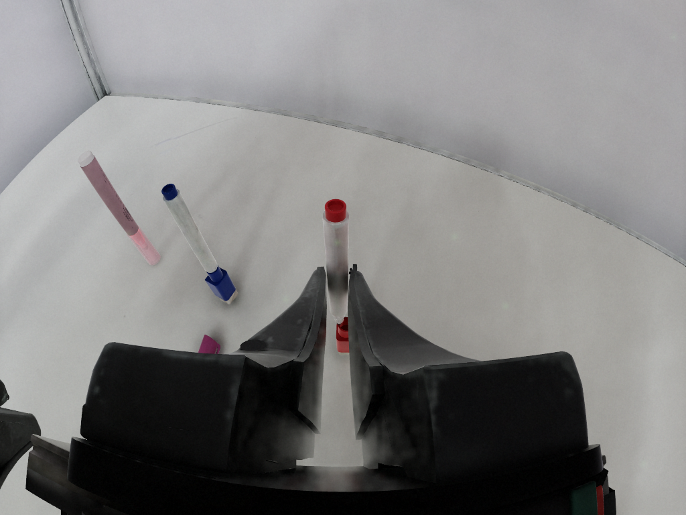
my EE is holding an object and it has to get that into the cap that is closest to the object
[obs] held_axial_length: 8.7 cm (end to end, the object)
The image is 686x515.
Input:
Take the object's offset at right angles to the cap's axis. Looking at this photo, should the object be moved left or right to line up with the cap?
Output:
It should be moved right.
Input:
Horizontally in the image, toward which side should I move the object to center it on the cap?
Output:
The right.
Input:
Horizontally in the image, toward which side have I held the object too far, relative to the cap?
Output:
The left.
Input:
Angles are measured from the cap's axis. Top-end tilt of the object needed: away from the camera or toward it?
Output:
The top end needs tilting 5° toward the camera.
